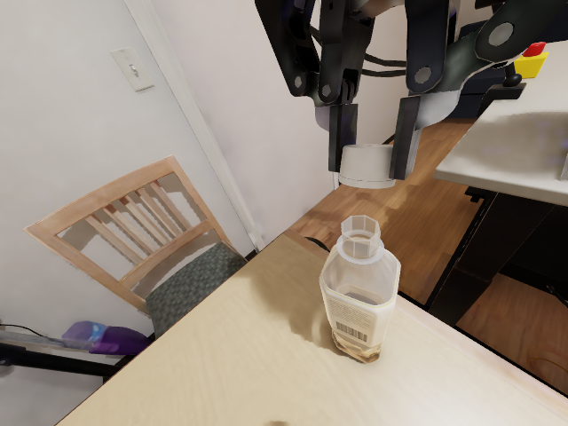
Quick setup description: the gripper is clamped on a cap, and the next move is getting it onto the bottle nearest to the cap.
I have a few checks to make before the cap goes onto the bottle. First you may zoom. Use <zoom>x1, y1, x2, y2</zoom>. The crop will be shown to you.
<zoom>300, 120, 460, 280</zoom>
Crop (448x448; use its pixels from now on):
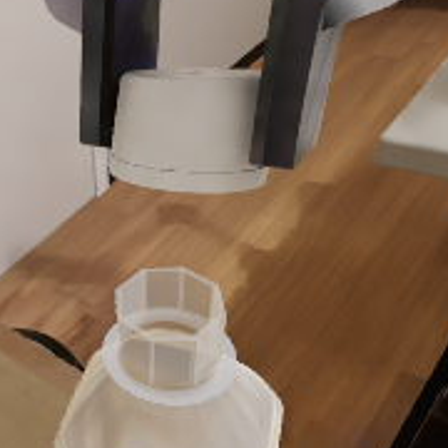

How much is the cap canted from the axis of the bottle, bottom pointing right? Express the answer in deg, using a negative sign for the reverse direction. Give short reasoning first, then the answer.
Bottom at (184, 174)
20 mm back along its center line: (197, 78)
If it were straight, that would be at (188, 88)
The difference has a component of 9.9 px right
At about 5.53 px/mm, that's 9.9 / 5.53 = 1.8 mm
Its back end leans asin(1.8 / 20) = 5° that way, so its bottom points left
Answer: -5

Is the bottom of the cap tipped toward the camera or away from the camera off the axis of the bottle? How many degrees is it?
20° toward

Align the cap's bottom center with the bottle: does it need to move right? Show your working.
Bottom at (184, 174), bottle at (168, 301)
Gap along the axis ≈ 29.6 mm
Pushed straight on, it lands at (179, 273)
Its miss has a component of 10.6 px right
Scale that way ≈ 4.37 px/mm
Offset = 10.6 / 4.37 = 2.4 mm
Answer: No

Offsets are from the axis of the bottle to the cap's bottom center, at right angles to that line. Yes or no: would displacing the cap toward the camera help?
Yes

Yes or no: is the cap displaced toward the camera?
No

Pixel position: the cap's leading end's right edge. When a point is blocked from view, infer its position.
(265, 179)

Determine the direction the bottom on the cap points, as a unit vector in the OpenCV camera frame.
[0.03, 0.92, 0.40]

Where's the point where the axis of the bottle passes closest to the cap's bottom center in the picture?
(170, 203)

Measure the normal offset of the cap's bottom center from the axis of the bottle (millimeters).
10.6
